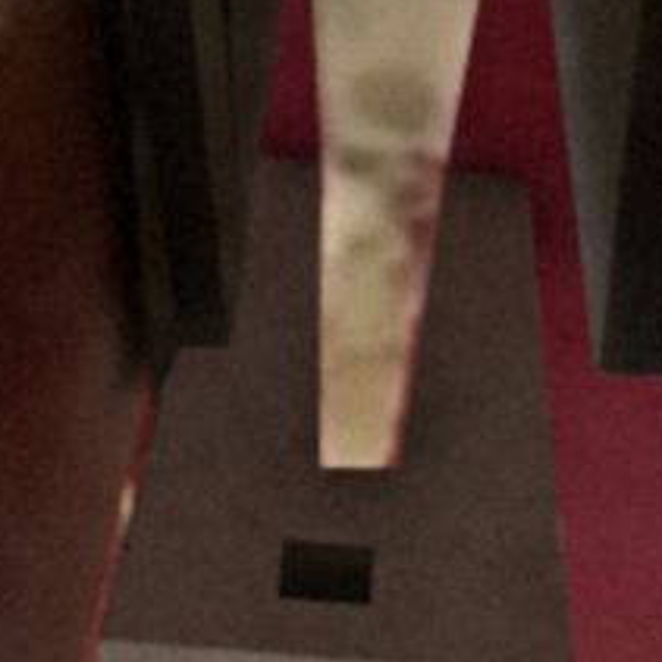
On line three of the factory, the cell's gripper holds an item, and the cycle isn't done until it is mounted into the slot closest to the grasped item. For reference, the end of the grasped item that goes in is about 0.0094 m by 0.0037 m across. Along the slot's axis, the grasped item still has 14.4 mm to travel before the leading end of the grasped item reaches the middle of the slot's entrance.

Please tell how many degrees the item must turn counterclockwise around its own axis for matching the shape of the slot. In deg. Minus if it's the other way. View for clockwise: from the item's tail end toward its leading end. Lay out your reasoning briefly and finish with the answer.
Across its leading end, its midline runs from (321, 444) to (400, 447)
Matched to the slot, that would run from (321, 443) to (400, 448)
So it's rolled about 2° counterclockwise
Answer: -2
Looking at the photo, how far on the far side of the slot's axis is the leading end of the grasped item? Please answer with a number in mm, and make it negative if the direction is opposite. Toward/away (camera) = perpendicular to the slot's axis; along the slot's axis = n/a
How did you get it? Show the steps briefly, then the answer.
Leading end at (360, 446), slot at (326, 571)
Gap along the axis ≈ 14.4 mm
Pushed straight in, it lands at (351, 541)
Its miss has a component of 32.5 px to the far side
Scale that way ≈ 11.42 px/mm
Offset = 32.5 / 11.42 = 2.8 mm
Answer: +2.8
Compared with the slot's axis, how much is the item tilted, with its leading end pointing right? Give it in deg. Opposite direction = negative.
+1
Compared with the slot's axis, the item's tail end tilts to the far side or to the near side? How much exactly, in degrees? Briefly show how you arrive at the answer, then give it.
Leading end at (360, 446)
50 mm back along its center line: (381, 130)
If it were straight, that would be at (398, 66)
The difference has a component of 60.2 px to the near side
At about 8.46 px/mm, that's 60.2 / 8.46 = 7.1 mm
Its tail end leans asin(7.1 / 50) = 8° that way, so its leading end points to the far side
Answer: 8 degrees to the near side
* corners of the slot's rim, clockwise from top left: (282, 539), (375, 546), (372, 606), (274, 597)
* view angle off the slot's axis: 29 degrees
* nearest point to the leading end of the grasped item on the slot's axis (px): (335, 474)
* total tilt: 8 degrees
